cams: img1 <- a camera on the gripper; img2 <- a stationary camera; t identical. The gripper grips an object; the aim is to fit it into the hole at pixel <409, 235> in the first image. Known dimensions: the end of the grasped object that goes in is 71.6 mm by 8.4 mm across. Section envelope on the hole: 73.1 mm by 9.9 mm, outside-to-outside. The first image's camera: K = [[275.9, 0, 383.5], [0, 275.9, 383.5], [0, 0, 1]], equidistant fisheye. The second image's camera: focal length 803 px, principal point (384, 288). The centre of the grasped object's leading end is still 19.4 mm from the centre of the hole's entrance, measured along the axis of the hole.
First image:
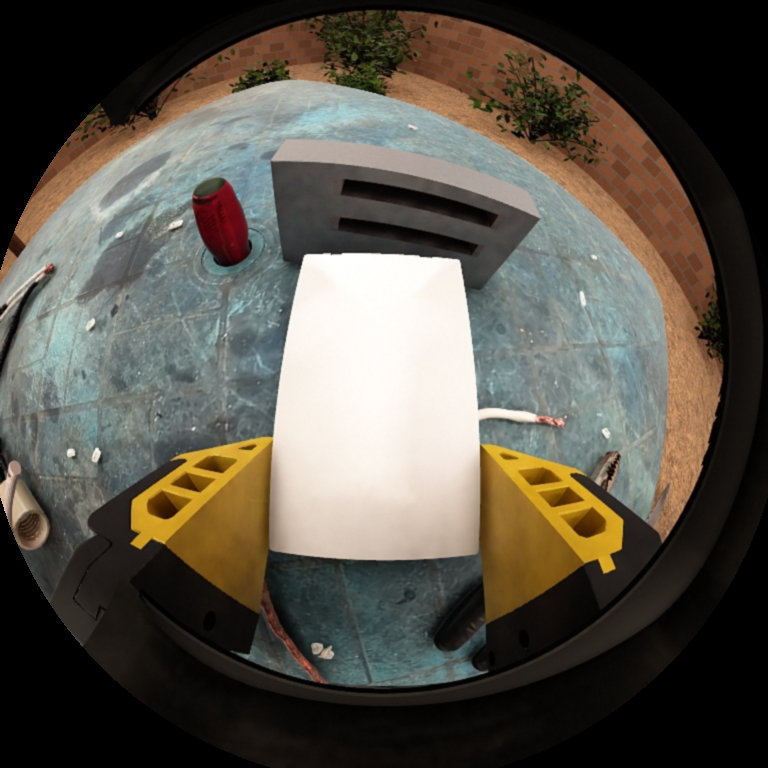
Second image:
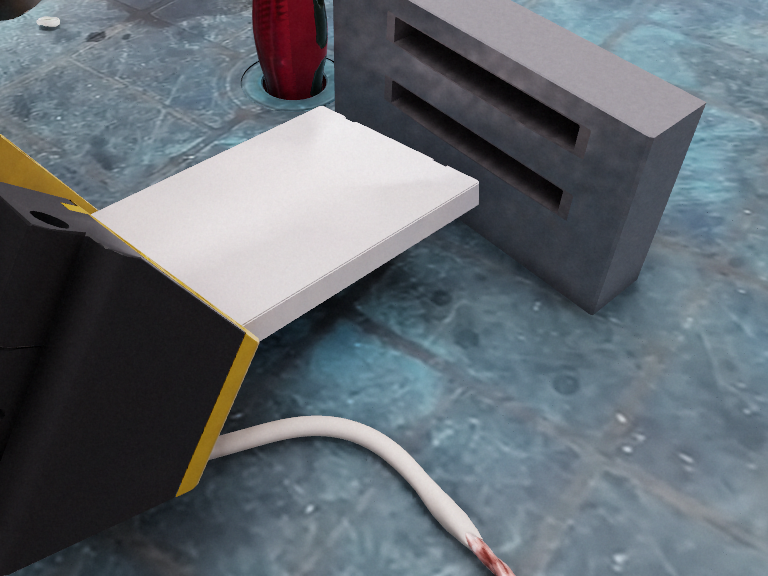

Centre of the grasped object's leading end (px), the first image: (381, 258)
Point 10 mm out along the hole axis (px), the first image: (409, 248)
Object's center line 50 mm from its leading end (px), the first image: (378, 356)
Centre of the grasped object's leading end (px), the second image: (396, 149)
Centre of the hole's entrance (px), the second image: (470, 144)
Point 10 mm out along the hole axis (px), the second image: (447, 156)
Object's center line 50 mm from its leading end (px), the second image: (268, 218)
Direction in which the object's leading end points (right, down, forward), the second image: [0.73, -0.47, 0.50]
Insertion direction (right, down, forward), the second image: [0.74, -0.48, 0.47]
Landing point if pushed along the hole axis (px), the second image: (439, 125)
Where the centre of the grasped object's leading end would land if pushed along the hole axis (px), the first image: (383, 231)
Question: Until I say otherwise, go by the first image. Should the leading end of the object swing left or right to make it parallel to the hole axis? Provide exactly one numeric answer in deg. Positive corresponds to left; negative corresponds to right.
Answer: -1
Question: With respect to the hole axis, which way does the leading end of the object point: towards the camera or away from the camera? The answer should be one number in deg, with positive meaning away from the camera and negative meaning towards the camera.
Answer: 1
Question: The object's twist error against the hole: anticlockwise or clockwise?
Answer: The twist error is anticlockwise.
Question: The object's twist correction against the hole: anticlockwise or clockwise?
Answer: The twist correction is clockwise.
